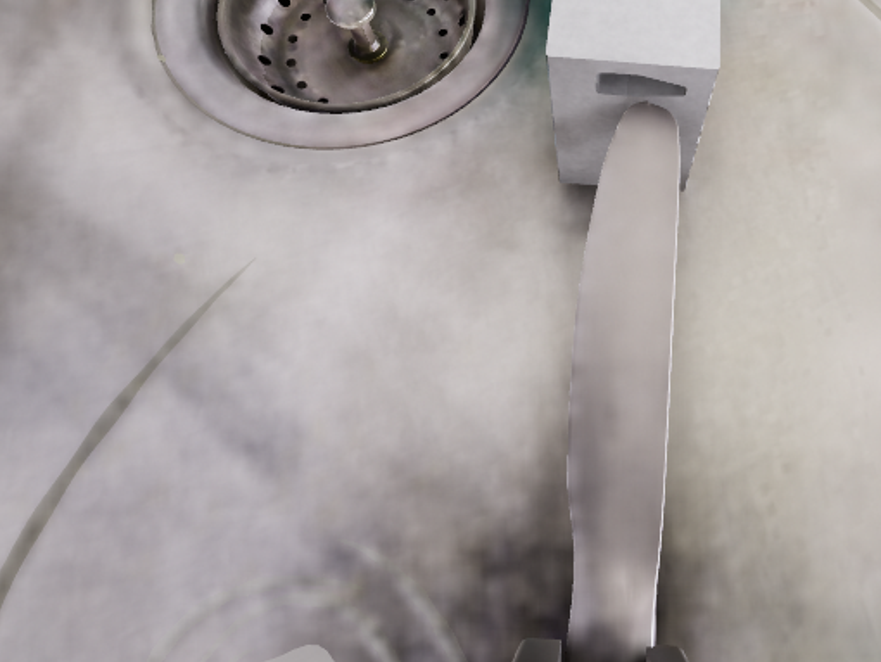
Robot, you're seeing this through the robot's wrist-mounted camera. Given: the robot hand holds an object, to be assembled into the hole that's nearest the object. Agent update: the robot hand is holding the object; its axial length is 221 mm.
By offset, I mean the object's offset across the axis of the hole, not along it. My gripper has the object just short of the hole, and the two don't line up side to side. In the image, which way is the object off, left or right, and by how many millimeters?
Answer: Right, 1.9 mm
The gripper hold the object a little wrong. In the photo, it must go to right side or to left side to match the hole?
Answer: Left side
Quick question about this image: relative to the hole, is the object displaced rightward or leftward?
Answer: It's displaced rightward.
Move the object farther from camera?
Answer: No
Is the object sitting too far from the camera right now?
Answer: Yes
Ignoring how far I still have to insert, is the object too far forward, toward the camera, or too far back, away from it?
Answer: It's too far back.
